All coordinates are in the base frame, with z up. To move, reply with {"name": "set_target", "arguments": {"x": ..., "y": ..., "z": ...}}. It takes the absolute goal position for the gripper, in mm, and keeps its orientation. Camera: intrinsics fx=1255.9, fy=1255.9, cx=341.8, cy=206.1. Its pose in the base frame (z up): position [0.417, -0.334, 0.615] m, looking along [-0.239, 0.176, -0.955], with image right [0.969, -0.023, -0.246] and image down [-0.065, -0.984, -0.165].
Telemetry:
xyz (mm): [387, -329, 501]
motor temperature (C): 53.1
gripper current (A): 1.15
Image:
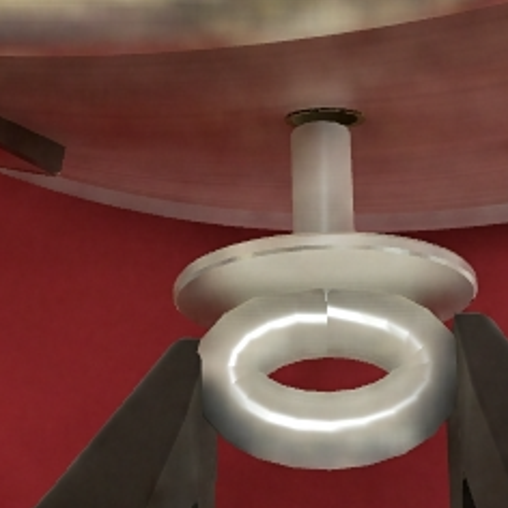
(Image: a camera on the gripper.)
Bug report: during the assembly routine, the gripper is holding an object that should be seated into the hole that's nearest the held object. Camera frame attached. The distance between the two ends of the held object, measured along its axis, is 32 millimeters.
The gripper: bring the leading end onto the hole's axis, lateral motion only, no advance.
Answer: {"name": "set_target", "arguments": {"x": 387, "y": -329, "z": 497}}
